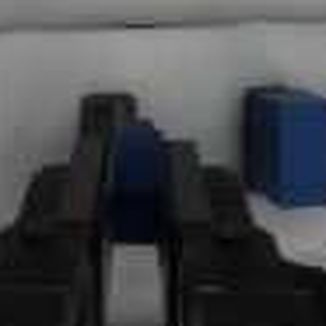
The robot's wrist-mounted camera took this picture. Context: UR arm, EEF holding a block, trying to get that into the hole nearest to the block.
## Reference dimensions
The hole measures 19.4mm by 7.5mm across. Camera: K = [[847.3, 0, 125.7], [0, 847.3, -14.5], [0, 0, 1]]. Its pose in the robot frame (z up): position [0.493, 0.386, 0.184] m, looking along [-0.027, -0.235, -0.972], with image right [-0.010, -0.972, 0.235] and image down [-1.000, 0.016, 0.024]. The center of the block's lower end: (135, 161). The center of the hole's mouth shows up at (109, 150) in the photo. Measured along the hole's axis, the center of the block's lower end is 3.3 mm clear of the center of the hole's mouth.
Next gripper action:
Tilt the block's tail end 14 degrees right and 8 degrees up in the image, pivoting on its leading end. Move the block 4.8 mm left and 1.7 mm up in the image. Then slide it straight in.
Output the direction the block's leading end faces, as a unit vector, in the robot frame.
[0.14, -0.25, -0.96]
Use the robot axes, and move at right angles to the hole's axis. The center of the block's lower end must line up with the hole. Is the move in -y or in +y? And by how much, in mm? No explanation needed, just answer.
+y, 4.8 mm
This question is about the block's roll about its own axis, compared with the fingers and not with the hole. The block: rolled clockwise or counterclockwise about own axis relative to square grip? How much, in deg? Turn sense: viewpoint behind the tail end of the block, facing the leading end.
Clockwise, 2 degrees
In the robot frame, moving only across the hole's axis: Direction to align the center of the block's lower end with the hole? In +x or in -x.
+x
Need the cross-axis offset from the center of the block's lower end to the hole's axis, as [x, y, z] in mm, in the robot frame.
[1.7, 4.8, 0.0]
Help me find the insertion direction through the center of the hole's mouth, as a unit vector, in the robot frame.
[0.00, 0.00, -1.00]
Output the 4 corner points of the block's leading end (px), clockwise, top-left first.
(121, 118), (153, 119), (149, 203), (118, 202)
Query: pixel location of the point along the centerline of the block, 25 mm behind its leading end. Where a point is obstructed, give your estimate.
(135, 214)
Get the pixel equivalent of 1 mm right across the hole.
4.8
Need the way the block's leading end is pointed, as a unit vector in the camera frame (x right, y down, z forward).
[0.01, -0.17, 0.99]
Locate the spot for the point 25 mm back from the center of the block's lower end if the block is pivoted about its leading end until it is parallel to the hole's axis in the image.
(171, 193)
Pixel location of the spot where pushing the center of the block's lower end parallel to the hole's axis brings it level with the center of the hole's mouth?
(131, 157)
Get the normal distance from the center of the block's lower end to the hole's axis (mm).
5.1 mm
